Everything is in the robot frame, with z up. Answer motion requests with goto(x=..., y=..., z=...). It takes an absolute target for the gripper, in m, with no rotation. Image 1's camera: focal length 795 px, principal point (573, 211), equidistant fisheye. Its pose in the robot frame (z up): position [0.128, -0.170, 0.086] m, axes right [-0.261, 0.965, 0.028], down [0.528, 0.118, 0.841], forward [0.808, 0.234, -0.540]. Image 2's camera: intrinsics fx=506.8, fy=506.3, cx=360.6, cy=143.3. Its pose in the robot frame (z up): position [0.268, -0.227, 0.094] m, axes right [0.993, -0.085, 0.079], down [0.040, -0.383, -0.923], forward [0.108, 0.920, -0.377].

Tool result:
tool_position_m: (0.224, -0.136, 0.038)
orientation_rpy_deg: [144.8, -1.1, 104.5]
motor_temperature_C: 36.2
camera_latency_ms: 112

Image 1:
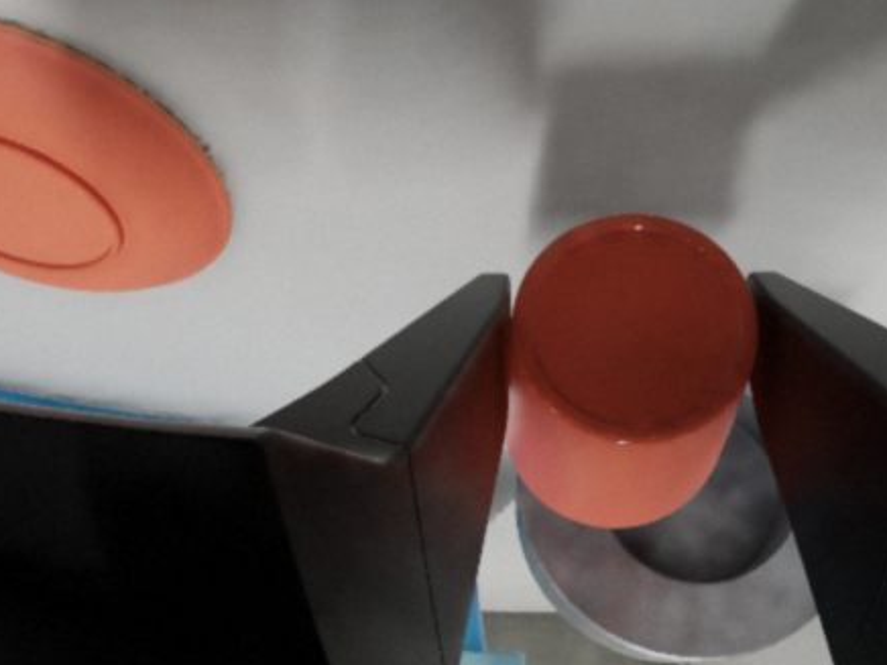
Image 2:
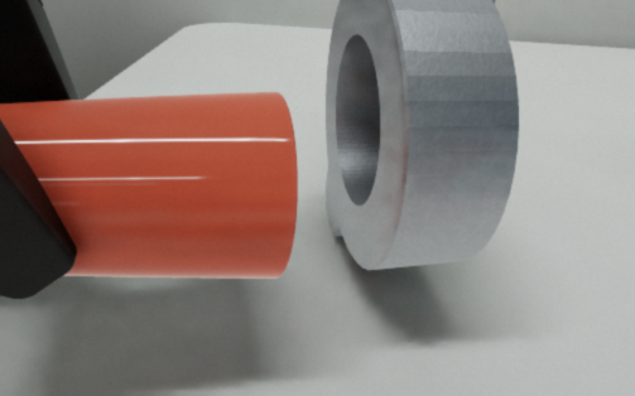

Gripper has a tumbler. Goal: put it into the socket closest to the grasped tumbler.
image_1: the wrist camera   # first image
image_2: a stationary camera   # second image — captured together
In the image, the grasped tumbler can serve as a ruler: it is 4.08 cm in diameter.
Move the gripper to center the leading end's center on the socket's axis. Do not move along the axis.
goto(x=0.220, y=-0.115, z=0.045)

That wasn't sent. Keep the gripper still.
goto(x=0.224, y=-0.136, z=0.038)
